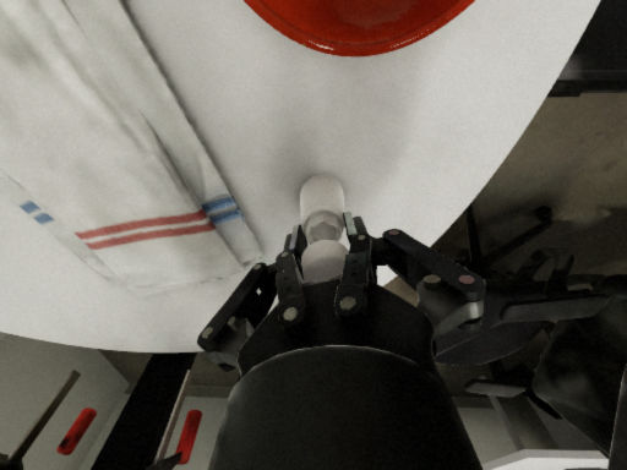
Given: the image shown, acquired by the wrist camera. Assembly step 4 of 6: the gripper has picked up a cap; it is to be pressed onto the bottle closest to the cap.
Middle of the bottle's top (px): (324, 236)
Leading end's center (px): (325, 260)
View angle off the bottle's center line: 37°
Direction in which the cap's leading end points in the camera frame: [0.00, -0.55, 0.83]
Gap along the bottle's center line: 29.3 mm
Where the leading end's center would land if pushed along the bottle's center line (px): (323, 234)
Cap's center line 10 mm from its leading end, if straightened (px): (326, 271)
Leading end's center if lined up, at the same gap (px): (325, 263)
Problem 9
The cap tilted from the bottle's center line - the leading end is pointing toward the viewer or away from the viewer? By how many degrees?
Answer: Away, 3°
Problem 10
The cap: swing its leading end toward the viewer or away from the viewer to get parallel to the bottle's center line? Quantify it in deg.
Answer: Toward, 3°
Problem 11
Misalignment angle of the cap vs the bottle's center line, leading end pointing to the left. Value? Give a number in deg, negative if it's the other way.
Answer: 0
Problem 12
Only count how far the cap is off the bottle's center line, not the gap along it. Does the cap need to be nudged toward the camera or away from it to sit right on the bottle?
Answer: Away from it
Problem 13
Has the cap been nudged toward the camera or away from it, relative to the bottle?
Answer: Toward it
